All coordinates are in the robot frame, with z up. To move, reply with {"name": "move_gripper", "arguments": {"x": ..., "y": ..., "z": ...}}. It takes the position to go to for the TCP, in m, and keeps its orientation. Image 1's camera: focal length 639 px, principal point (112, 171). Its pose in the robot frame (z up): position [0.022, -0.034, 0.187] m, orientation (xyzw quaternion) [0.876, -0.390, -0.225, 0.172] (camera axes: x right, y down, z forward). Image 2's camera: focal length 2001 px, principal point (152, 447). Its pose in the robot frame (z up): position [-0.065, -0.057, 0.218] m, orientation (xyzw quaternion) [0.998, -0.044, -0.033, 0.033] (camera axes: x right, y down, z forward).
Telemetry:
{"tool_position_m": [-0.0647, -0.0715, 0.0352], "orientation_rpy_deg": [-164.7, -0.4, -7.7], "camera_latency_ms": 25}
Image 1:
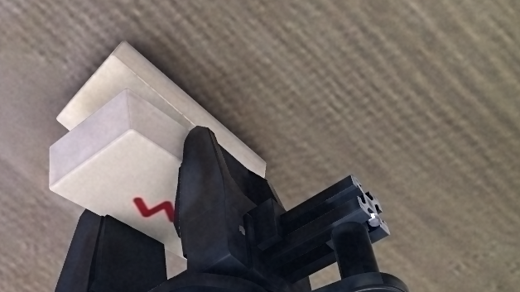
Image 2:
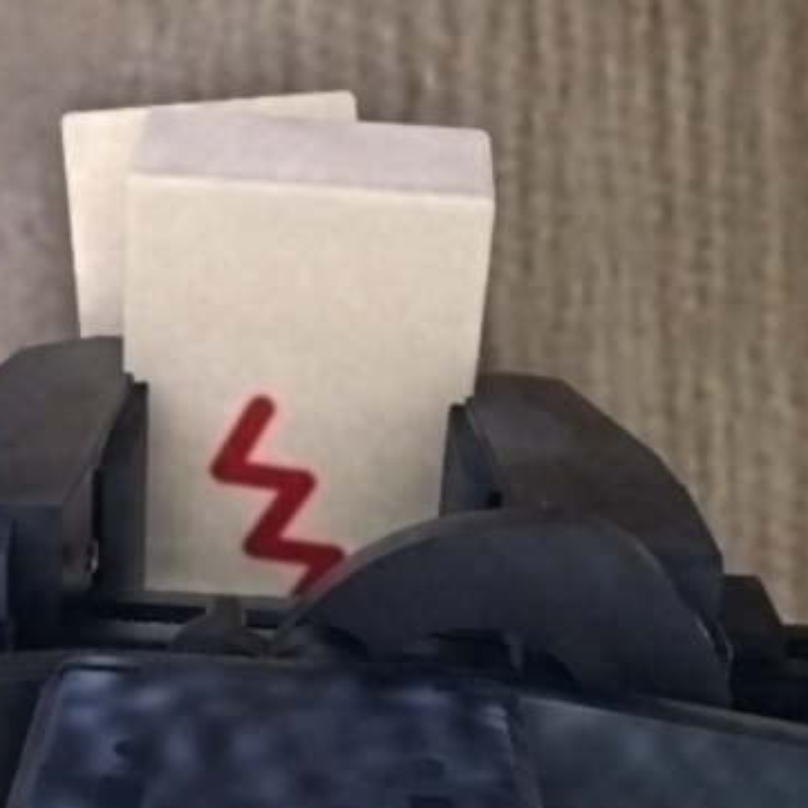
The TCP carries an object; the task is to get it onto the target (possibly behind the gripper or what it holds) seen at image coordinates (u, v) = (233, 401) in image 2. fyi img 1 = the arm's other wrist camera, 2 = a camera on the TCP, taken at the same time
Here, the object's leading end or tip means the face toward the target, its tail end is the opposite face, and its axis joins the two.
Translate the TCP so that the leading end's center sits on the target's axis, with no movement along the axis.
{"name": "move_gripper", "arguments": {"x": -0.0709, "y": -0.0701, "z": 0.0352}}
